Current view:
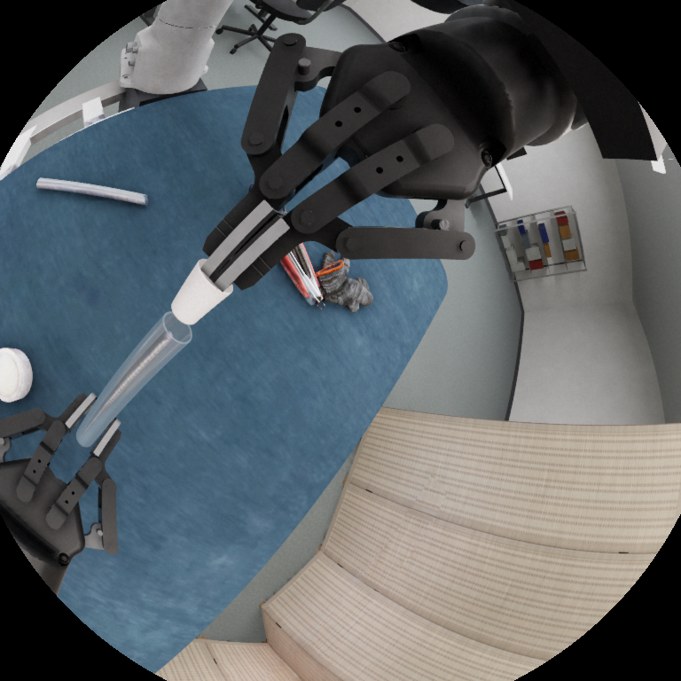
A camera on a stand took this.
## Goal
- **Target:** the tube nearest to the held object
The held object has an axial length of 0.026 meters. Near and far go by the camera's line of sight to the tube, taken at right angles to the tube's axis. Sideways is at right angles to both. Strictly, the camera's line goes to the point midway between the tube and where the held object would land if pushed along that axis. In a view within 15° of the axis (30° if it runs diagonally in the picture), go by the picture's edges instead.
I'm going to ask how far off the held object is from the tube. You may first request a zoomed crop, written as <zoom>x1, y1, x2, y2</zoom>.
<zoom>90, 270, 220, 400</zoom>
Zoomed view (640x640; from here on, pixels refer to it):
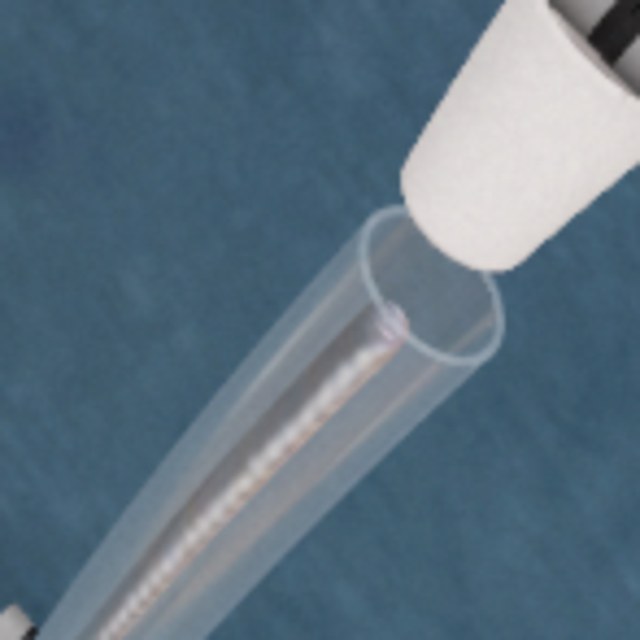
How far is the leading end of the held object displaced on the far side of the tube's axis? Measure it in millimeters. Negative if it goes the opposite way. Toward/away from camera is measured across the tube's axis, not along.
-12.1
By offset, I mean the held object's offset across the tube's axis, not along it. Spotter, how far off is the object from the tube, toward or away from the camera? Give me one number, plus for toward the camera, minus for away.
+12.1 mm
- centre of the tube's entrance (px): (435, 281)
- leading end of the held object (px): (460, 214)
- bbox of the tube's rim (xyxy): [369, 213, 498, 353]
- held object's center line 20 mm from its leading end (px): (582, 72)
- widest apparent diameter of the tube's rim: 161 px
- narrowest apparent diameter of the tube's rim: 99 px
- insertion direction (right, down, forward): [-0.83, 0.53, 0.18]
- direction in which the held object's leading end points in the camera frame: [-0.78, 0.59, 0.20]
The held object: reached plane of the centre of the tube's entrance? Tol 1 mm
no
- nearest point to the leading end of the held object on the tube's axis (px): (527, 192)
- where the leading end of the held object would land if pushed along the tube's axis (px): (367, 309)
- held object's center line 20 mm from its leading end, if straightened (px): (593, 87)
